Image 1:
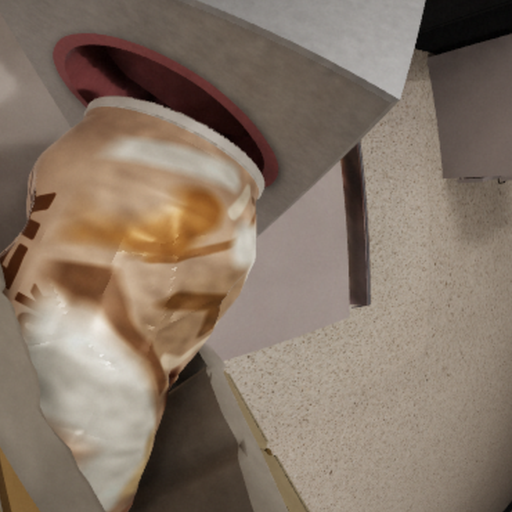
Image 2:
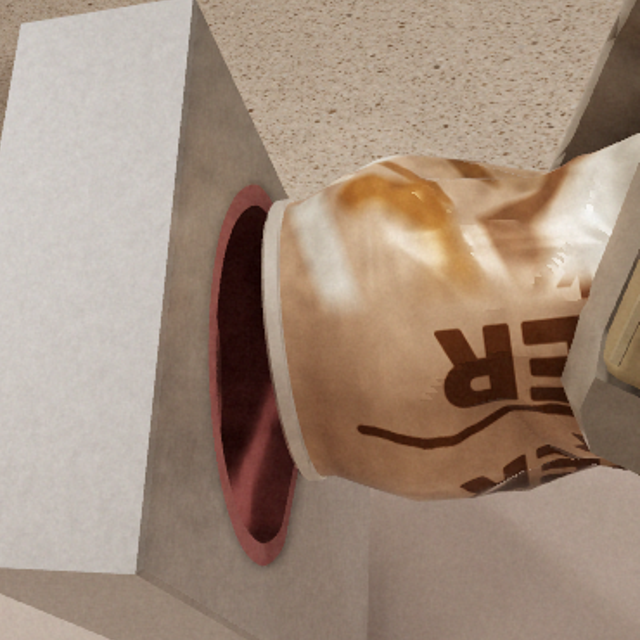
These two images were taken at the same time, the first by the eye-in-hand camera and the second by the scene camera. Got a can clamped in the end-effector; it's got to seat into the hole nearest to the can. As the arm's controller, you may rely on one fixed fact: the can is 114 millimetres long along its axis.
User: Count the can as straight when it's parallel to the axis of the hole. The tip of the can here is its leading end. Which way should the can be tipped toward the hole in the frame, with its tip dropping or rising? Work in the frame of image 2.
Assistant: rising
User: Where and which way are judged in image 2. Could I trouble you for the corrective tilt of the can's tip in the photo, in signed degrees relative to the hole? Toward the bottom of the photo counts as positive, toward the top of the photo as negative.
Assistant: -4°
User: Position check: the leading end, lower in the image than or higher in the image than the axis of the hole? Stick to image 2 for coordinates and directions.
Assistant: higher
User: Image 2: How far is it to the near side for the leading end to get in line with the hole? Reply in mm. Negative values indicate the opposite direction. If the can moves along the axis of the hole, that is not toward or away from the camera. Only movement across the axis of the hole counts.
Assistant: 5
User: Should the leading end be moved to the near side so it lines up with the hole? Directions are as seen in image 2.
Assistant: yes
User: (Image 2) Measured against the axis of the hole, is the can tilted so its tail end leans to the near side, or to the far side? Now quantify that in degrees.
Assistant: far side, 2°
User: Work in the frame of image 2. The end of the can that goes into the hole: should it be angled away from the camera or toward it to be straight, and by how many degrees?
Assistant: Away from the camera, 2°
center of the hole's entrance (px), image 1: (159, 121)
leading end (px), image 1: (174, 150)
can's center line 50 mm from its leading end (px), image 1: (96, 312)
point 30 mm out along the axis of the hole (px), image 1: (105, 211)
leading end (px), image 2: (294, 340)
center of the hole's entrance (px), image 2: (264, 372)
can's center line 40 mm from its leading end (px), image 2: (511, 316)
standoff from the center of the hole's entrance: 5 mm
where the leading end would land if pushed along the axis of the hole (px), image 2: (269, 340)
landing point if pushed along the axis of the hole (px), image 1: (182, 136)
